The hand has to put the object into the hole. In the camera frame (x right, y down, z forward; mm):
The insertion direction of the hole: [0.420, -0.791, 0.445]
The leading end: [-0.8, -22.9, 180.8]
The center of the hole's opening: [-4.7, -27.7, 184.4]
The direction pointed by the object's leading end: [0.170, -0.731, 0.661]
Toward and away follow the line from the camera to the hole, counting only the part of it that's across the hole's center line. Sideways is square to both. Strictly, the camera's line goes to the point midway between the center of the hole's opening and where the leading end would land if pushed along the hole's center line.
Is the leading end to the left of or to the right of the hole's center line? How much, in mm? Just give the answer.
5.5 mm right

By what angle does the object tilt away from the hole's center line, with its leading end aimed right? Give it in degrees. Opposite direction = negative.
-10

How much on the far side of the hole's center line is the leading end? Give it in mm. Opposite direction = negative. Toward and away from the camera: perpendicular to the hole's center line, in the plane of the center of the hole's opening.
-2.7

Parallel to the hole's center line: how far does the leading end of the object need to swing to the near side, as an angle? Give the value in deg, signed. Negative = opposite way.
17
